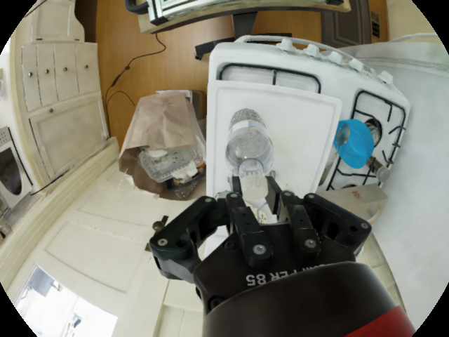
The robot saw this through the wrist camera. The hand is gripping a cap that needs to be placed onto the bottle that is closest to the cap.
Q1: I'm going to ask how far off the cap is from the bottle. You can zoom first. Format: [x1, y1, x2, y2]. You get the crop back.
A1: [210, 140, 310, 240]
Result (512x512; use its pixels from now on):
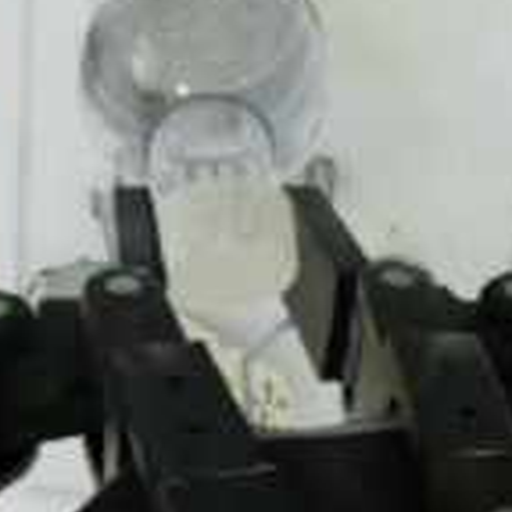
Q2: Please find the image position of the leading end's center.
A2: [218, 219]
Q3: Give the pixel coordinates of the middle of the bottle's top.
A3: [212, 182]
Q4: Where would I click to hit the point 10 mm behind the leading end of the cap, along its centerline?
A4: [223, 266]
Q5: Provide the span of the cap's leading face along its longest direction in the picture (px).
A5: 147
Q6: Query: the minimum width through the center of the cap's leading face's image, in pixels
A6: 77
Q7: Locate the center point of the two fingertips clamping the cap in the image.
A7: [212, 232]
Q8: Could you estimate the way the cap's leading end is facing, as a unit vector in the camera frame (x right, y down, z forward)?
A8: [-0.01, -0.80, 0.60]
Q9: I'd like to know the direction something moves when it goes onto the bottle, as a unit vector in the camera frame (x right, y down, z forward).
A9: [0.09, -0.51, 0.86]
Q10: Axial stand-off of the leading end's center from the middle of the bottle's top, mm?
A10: 12.4 mm
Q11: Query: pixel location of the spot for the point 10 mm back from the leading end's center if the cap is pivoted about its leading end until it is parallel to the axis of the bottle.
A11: [221, 251]
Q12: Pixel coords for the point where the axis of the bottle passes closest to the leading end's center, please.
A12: [215, 218]
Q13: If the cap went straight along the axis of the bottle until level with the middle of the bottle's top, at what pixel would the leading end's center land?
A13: [215, 183]
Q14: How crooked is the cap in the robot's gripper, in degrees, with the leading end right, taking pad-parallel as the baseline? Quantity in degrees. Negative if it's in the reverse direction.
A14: 0
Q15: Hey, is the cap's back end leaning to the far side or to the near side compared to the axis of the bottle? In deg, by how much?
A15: 23° to the far side
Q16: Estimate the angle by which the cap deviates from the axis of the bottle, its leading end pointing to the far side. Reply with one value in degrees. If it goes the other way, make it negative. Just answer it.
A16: -23
